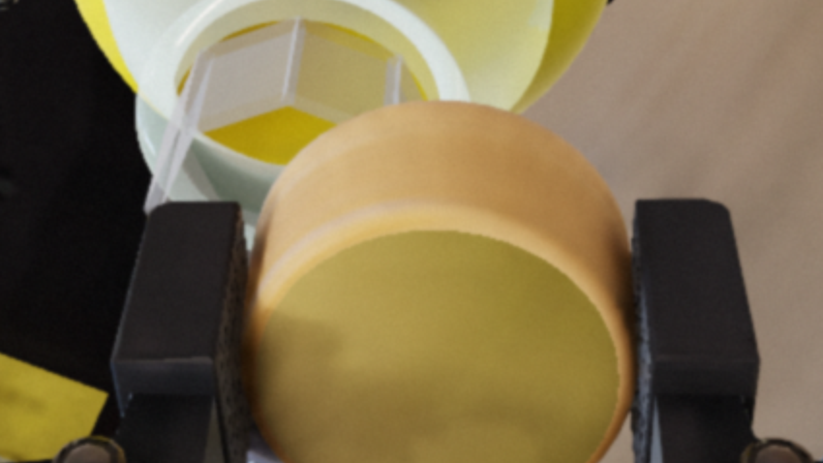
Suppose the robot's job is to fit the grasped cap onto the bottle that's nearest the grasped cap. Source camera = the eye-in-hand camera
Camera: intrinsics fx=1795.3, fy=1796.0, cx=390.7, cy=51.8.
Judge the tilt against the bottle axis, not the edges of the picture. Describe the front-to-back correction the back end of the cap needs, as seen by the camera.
Leaning away from the camera
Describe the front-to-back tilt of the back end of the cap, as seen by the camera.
Leaning toward the camera
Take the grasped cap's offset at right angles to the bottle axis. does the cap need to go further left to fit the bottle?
yes
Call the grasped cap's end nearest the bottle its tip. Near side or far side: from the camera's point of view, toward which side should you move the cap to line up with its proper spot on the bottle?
Far side
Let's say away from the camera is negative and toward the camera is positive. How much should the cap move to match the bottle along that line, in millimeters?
-2.8 mm
